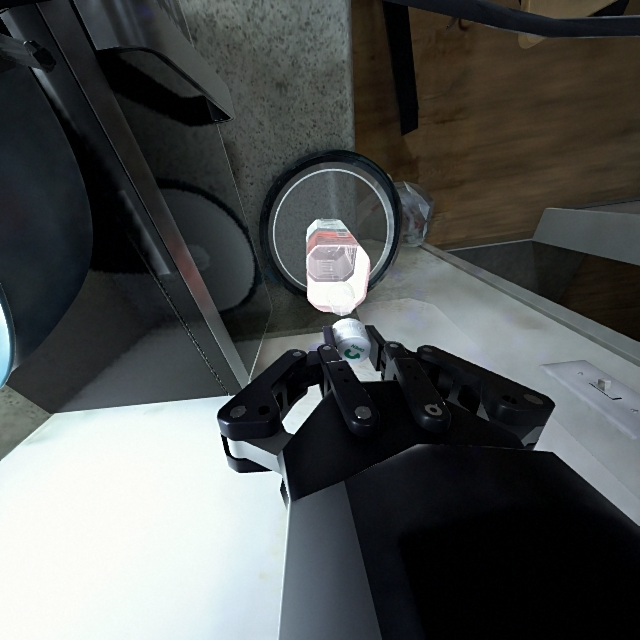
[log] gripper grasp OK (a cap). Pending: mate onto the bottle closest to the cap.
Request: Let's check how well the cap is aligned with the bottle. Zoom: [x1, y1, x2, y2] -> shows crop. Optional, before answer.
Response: [300, 270, 400, 370]
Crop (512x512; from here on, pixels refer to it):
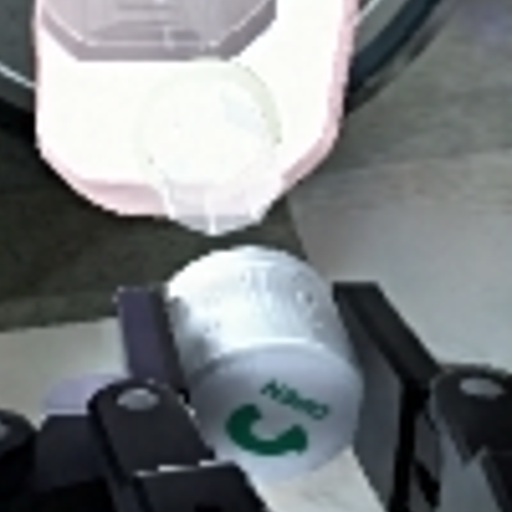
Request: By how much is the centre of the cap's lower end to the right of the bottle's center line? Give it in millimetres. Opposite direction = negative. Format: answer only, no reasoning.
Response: -2.6
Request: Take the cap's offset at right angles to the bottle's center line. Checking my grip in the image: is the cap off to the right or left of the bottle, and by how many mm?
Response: Left, 2.6 mm
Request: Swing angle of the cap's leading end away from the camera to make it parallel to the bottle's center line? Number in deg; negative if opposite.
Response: +1
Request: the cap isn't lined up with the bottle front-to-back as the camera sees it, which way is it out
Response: back, away from the camera
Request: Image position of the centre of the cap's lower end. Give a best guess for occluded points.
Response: (239, 323)
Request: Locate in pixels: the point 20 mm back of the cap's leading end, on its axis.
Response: (260, 404)
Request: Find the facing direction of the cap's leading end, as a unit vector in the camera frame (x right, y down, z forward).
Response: [-0.05, -0.56, 0.83]
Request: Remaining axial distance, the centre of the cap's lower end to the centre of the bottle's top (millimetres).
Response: 38.3 mm
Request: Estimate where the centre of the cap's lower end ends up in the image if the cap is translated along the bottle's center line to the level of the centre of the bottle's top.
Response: (212, 206)
